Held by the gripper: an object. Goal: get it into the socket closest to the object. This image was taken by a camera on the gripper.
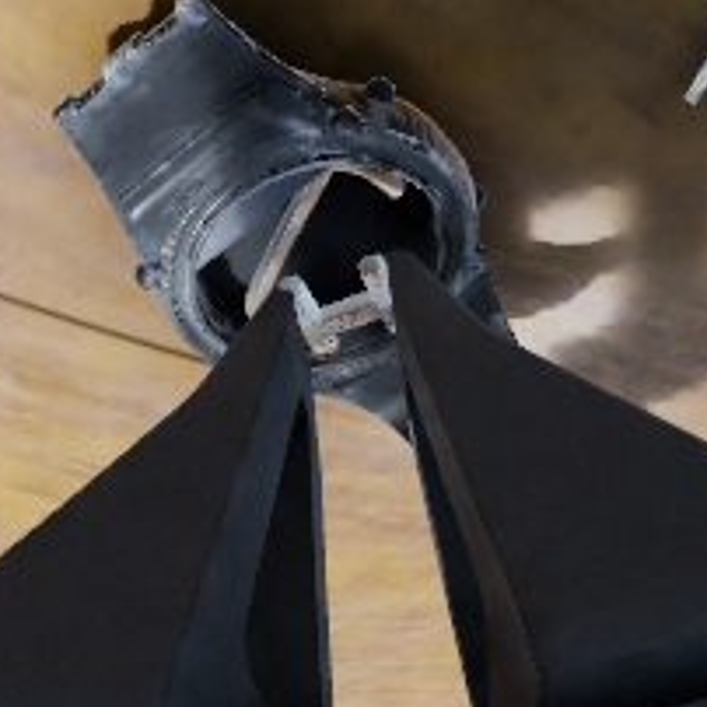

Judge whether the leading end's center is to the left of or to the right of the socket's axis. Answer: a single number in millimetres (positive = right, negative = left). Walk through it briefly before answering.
Leading end at (346, 297), socket at (325, 275)
Gap along the axis ≈ 5.3 mm
Pushed straight in, it lands at (337, 272)
Its miss has a component of 12.0 px right
Scale that way ≈ 7.24 px/mm
Offset = 12.0 / 7.24 = 1.7 mm
=> 1.7
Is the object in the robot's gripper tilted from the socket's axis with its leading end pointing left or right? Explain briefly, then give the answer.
Leading end at (346, 297)
10 mm back along its center line: (352, 351)
If it were straight, that would be at (365, 349)
The difference has a component of 13.0 px left
At about 8.01 px/mm, that's 13.0 / 8.01 = 1.6 mm
Its tail end leans asin(1.6 / 10) = 9° that way, so its leading end points right
=> right
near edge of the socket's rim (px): (290, 174)
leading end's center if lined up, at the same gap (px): (334, 300)
